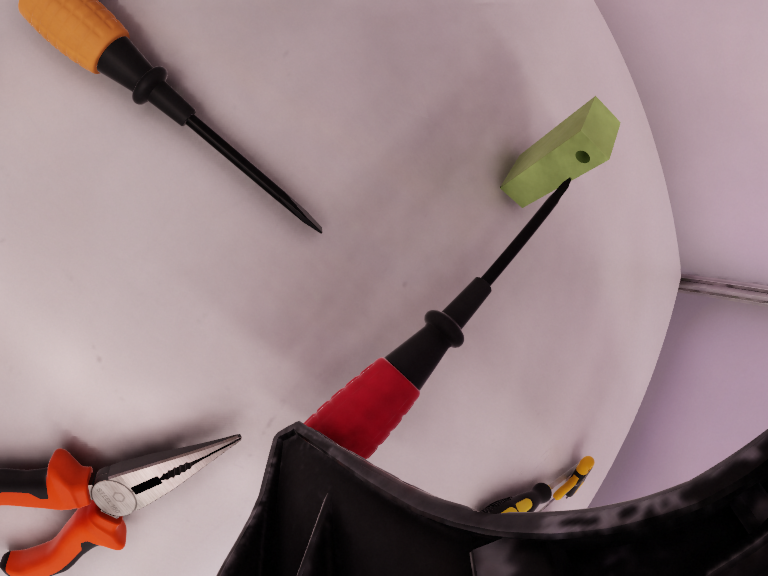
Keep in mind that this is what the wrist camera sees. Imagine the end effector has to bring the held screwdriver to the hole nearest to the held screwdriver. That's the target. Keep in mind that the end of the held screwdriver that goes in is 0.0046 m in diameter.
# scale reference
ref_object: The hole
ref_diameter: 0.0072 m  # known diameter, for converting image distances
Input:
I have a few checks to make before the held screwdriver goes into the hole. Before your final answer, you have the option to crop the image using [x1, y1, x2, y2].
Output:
[510, 130, 620, 240]
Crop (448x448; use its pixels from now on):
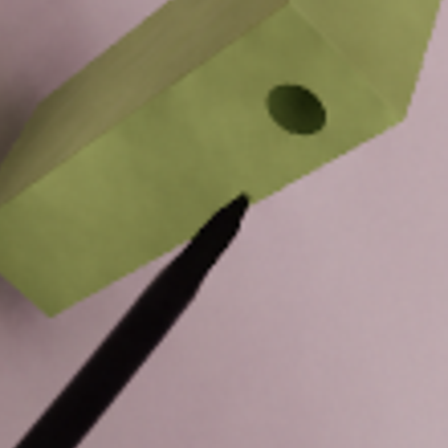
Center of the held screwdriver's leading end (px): x=244, y=197
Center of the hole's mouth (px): x=296, y=109
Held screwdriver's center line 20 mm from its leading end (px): x=159, y=307
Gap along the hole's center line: 0.0126 m
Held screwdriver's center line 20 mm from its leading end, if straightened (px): x=186, y=324
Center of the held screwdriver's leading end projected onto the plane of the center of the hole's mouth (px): x=275, y=127
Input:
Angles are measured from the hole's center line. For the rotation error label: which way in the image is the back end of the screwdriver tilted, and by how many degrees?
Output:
Left, 9°
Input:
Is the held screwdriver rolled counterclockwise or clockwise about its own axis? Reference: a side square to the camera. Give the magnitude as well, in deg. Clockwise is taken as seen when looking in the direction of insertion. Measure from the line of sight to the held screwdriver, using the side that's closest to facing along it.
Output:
Can't tell exactly from this view: somewhere between 18 degrees clockwise and 14 degrees counterclockwise. I'd look again from closer, or from another side.
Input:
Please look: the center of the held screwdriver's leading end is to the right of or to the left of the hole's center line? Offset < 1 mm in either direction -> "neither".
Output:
Left
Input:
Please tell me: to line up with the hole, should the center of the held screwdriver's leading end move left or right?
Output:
Right
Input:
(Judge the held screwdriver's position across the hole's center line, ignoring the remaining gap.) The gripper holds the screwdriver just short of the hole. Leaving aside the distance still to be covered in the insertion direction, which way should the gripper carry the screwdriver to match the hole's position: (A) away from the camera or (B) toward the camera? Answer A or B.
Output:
B
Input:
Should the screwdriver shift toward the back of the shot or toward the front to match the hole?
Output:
Toward the front
